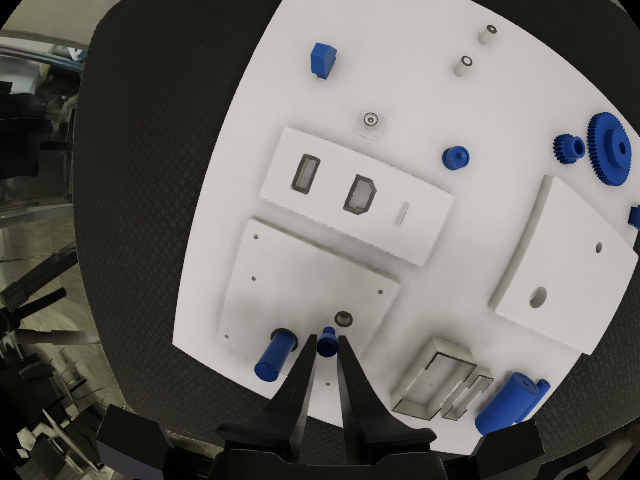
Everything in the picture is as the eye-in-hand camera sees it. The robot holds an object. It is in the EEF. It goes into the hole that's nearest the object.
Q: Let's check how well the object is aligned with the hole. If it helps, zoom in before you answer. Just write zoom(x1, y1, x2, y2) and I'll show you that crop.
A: zoom(270, 290, 370, 390)
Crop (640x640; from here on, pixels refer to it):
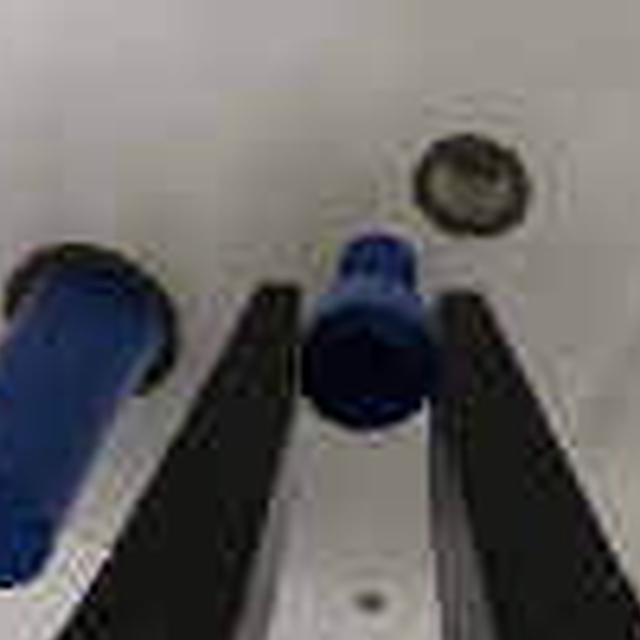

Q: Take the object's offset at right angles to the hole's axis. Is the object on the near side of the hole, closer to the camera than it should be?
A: No

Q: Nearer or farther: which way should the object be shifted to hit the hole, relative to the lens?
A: Nearer

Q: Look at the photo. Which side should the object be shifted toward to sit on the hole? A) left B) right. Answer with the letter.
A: B

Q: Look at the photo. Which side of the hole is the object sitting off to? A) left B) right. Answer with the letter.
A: A

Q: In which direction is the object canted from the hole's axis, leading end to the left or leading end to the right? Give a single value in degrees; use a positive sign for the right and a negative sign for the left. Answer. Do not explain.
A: -4

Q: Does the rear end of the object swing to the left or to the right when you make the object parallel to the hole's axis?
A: Left

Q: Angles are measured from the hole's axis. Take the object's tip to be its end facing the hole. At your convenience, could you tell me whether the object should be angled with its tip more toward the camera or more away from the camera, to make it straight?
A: Toward

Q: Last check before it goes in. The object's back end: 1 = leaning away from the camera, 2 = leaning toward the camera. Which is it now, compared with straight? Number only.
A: 2

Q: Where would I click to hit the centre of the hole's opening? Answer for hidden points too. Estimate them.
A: (471, 188)

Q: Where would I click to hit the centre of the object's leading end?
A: (377, 268)

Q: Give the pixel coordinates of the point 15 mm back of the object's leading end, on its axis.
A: (371, 318)

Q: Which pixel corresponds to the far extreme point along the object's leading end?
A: (369, 304)

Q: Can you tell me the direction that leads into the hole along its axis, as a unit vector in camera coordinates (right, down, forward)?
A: [0.17, -0.19, 0.97]

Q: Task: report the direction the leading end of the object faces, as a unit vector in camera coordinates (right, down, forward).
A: [0.07, 0.02, 1.00]

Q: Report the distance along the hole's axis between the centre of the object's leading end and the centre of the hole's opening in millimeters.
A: 8.9 mm

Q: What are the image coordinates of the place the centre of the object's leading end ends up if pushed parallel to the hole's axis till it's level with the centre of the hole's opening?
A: (389, 227)
